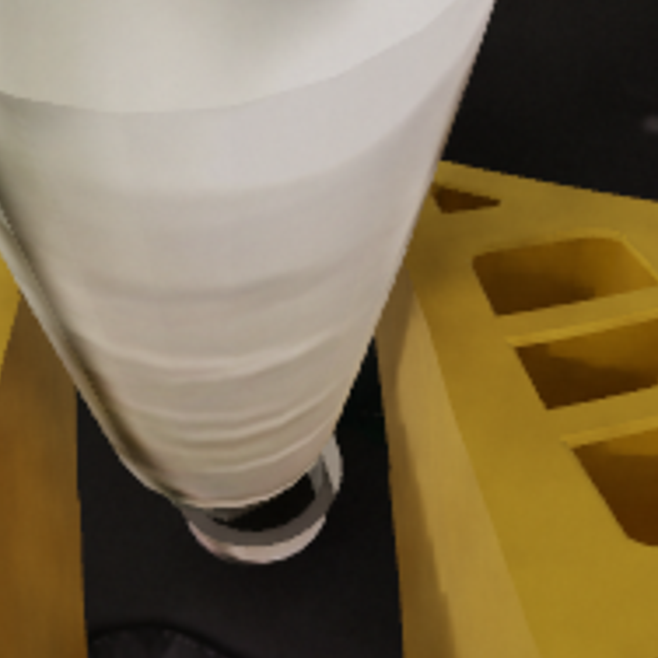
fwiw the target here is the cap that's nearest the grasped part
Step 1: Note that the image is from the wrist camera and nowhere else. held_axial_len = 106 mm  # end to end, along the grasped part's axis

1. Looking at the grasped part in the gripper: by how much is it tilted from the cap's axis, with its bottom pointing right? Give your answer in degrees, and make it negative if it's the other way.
-1
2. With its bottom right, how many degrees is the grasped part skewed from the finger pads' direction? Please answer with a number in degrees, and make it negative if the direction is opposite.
-1
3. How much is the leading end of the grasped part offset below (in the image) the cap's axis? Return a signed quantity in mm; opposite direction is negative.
2.6
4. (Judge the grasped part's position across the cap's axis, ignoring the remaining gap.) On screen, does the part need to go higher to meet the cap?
Yes
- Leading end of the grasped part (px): (221, 455)
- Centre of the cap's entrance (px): (254, 469)
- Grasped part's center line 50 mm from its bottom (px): (215, 312)
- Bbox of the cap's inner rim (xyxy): [185, 409, 323, 530]
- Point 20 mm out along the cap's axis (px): (254, 432)
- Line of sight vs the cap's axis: 14°
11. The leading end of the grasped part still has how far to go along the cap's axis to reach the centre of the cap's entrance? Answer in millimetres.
Unclear when looking along the axis: about 13 to 30 mm. A side view would settle it.
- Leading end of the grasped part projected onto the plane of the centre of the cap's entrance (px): (225, 488)
